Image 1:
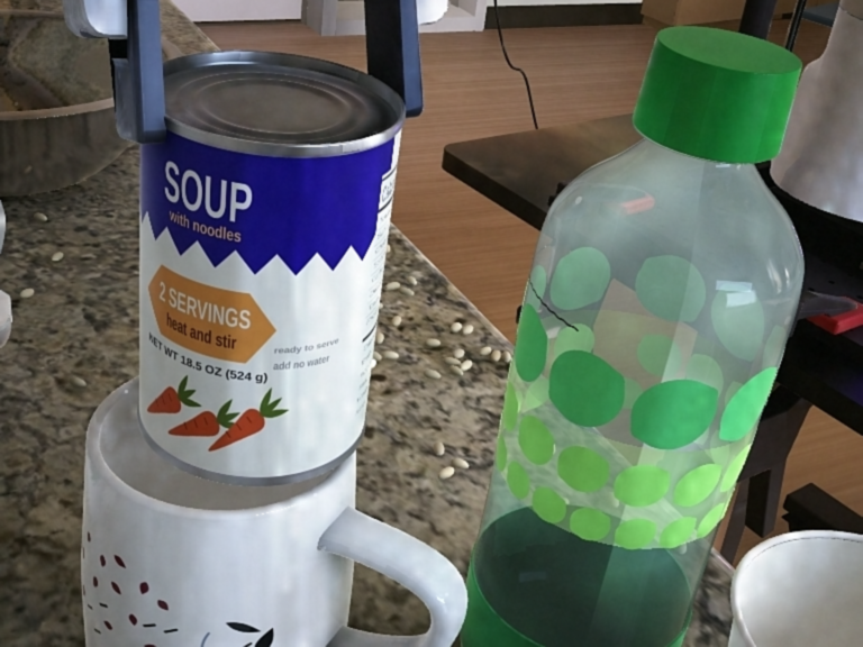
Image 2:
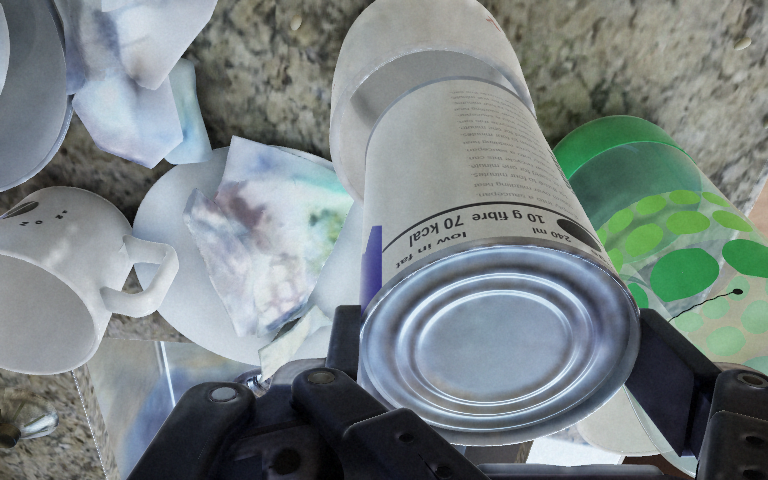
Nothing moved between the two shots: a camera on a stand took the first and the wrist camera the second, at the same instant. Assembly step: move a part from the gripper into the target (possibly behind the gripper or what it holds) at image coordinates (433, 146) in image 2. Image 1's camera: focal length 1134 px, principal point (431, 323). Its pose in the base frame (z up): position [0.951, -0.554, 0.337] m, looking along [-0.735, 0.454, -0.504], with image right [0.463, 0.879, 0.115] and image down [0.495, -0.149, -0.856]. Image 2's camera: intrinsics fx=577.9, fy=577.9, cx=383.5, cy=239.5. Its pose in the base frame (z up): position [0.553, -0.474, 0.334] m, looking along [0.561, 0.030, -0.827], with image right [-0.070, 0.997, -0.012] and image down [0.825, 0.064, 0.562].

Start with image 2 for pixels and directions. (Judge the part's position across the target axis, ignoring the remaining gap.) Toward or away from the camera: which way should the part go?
Toward the camera
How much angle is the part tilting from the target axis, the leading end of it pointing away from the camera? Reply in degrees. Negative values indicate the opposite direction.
-0.8
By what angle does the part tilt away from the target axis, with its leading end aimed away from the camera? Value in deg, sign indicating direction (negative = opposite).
-0.8
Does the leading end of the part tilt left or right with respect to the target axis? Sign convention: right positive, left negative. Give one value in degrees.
-0.6
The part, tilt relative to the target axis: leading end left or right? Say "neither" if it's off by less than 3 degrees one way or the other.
neither
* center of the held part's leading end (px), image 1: (253, 415)
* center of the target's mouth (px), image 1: (224, 428)
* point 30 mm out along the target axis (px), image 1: (226, 353)
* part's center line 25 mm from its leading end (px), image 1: (257, 352)
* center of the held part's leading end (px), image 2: (453, 162)
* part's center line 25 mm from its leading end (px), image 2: (460, 192)
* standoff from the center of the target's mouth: 6.3 mm
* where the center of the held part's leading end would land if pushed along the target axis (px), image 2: (452, 155)
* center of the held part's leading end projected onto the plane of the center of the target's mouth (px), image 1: (252, 430)
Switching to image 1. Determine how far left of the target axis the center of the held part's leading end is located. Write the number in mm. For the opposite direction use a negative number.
-9.5
